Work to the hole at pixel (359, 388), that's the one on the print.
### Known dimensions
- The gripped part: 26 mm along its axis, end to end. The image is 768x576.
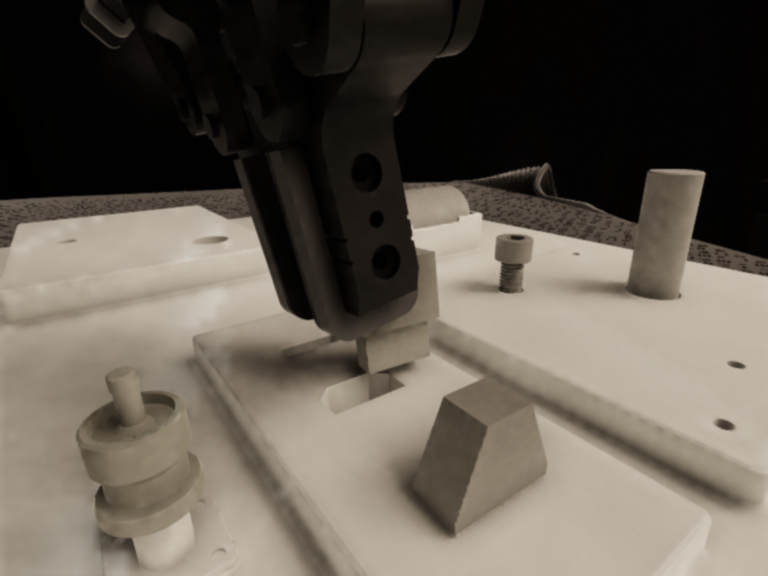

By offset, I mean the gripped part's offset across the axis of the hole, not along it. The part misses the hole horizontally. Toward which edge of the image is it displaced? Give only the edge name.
right
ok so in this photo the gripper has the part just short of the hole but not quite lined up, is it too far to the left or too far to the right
too far to the right
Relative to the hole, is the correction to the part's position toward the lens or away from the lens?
Toward the lens
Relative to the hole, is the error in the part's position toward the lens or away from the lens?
Away from the lens
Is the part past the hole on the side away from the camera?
Yes
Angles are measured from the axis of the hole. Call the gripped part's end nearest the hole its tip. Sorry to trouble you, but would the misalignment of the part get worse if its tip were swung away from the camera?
No
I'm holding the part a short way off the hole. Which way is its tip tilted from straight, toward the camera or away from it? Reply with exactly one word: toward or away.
toward
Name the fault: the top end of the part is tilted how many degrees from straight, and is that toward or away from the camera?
5 degrees away from the camera
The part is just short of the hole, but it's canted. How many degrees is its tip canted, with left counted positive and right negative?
-5°
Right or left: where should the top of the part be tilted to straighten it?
right
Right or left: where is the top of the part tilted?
left
